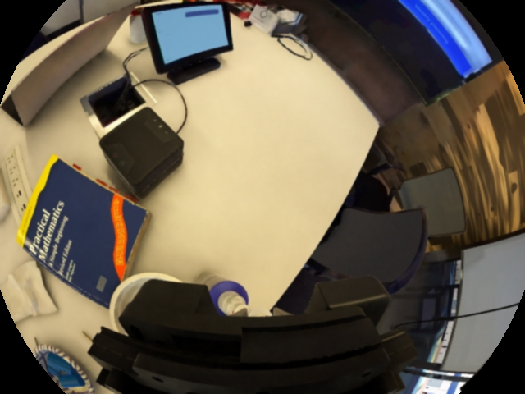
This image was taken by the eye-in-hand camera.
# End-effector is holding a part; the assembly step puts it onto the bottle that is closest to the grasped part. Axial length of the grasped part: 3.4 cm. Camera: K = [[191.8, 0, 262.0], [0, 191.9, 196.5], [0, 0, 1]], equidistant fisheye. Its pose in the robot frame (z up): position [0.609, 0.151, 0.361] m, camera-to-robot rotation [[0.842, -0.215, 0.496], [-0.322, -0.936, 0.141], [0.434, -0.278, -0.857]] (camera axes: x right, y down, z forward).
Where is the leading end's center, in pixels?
(260, 319)

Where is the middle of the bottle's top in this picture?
(243, 312)

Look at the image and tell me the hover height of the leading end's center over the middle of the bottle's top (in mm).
17.5 mm

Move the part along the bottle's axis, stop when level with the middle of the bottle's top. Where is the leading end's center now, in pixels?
(252, 314)

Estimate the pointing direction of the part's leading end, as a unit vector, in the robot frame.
[0.34, -0.28, -0.90]

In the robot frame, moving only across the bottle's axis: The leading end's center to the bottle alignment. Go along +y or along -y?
+y

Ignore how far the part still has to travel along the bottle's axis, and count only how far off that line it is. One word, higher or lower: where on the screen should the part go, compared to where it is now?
higher

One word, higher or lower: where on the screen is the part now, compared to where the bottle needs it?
lower

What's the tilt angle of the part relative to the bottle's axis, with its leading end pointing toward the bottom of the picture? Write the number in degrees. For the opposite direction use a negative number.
+7.8

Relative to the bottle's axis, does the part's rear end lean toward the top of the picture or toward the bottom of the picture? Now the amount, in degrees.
up, 7.8 degrees

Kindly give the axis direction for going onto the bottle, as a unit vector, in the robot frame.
[0.00, 0.00, -1.00]

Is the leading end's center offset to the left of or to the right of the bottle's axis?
right
